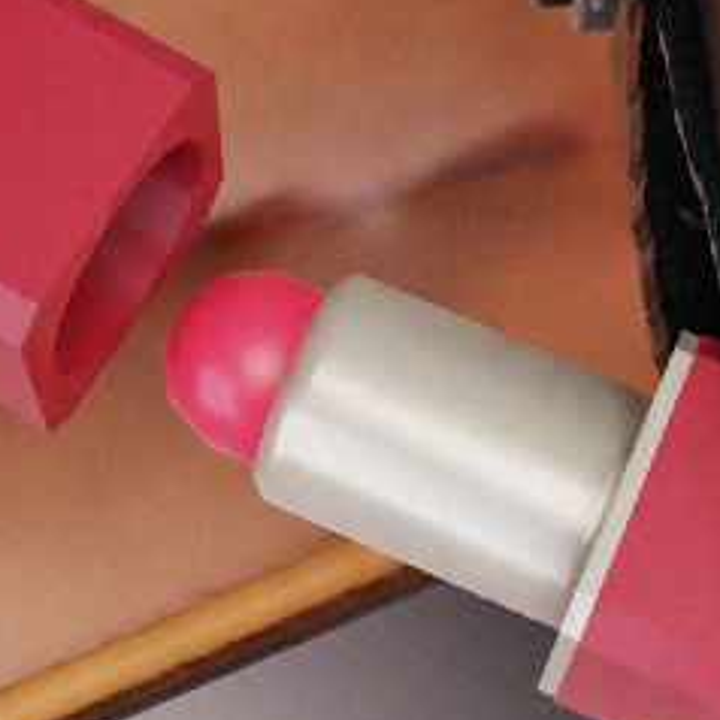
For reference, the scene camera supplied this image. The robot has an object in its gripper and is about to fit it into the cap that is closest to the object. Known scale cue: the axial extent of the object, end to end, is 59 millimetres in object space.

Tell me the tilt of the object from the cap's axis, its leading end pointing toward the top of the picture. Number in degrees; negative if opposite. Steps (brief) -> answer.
Leading end at (178, 330)
30 mm back along its center line: (615, 517)
If it were straight, that would be at (588, 572)
The difference has a component of 61.8 px toward the top of the picture
At about 16.29 px/mm, that's 61.8 / 16.29 = 3.8 mm
Its back end leans asin(3.8 / 30) = 7° that way, so its leading end points toward the bottom of the picture
So: -7
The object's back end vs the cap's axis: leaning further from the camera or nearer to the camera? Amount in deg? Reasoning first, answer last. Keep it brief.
If it were straight, the object would be seen about 77° from end-on
It's seen about 79° from end-on
Its back end leans 79 - 77 = 2° further from the camera, so its leading end points nearer to the camera
So: further, 2 deg
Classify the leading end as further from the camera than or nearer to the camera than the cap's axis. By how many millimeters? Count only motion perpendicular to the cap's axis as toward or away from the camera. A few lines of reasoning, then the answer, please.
Leading end at (178, 330), cap at (129, 257)
Gap along the axis ≈ 3.3 mm
Pushed straight in, it lands at (135, 304)
Its miss has a component of 28.4 px further from the camera
Scale that way ≈ 3.91 px/mm
Offset = 28.4 / 3.91 = 7.3 mm
So: further, 7.3 mm
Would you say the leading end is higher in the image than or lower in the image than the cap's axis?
lower
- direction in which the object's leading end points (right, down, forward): [-0.91, -0.37, 0.18]
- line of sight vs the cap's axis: 75 deg
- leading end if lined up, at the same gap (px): (175, 284)
